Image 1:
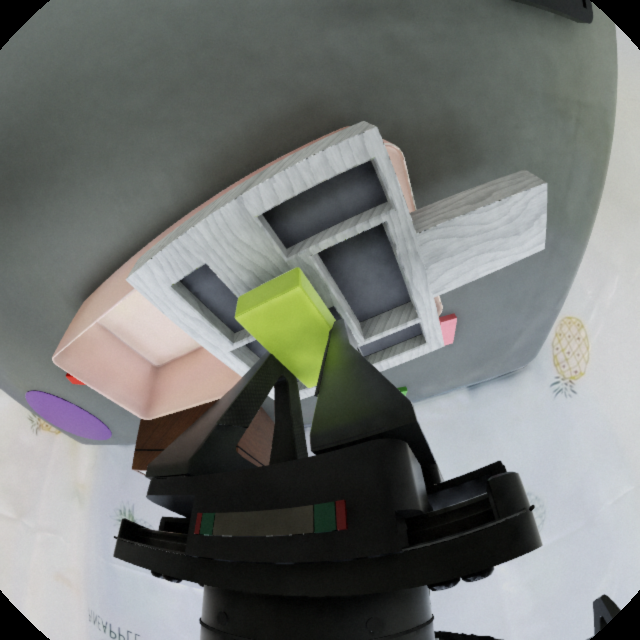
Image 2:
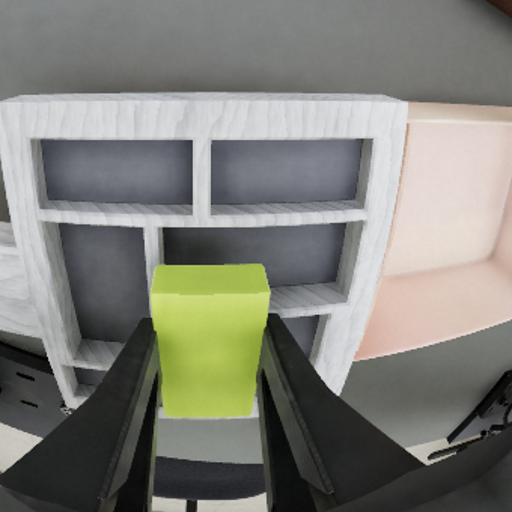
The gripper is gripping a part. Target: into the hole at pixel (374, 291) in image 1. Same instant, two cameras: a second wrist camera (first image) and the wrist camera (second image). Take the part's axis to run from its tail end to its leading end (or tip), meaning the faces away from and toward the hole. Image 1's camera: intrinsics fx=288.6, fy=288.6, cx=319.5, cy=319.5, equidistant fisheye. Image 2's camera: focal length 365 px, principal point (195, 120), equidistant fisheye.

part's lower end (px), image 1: (303, 326)
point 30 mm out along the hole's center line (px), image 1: (392, 343)
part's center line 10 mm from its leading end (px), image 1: (304, 343)
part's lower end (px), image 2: (208, 337)
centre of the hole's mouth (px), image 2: (101, 306)
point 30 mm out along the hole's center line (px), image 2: (76, 375)
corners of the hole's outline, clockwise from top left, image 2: (38, 220), (145, 227), (156, 370), (70, 361)
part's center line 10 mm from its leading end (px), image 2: (209, 361)
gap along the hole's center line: 0.0073 m
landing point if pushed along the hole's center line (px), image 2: (208, 322)
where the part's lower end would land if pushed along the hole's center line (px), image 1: (302, 314)
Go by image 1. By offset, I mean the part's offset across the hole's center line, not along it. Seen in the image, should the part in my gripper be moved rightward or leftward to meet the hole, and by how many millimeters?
Rightward, 34.3 mm
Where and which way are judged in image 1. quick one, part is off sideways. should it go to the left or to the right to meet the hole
to the right
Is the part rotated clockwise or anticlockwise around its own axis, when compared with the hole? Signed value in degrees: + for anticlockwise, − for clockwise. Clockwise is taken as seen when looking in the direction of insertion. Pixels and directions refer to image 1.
1
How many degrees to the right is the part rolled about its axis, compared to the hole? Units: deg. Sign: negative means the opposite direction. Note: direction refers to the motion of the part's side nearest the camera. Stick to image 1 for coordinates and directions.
-1
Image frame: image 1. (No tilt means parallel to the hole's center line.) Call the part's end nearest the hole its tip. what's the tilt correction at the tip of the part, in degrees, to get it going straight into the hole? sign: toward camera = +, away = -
+2°
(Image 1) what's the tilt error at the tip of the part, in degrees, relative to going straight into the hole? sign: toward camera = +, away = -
-2°
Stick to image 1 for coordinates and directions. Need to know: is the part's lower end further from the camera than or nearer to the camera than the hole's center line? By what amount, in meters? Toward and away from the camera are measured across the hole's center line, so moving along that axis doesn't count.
0.0041 m further
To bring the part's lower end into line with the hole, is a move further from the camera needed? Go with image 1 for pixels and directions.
no
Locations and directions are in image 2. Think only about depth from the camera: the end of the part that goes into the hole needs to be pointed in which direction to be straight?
Away from the camera
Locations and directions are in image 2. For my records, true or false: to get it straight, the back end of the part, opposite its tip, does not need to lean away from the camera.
True
